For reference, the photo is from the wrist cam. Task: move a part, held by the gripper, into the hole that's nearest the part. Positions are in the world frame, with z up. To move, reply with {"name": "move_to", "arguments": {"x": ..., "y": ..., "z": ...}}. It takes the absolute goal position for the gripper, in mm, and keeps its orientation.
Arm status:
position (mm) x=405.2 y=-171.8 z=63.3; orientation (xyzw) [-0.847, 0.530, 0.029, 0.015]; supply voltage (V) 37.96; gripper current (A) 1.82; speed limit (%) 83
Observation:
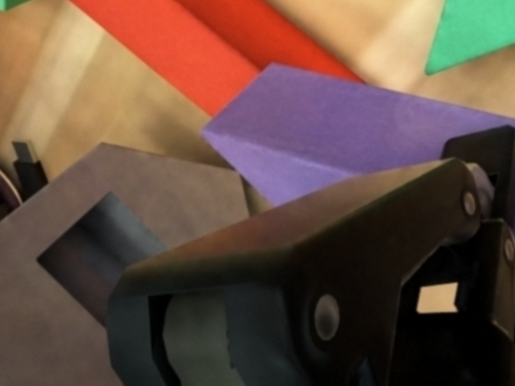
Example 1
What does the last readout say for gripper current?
1.82 A

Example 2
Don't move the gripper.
{"name": "move_to", "arguments": {"x": 405.2, "y": -171.8, "z": 63.3}}
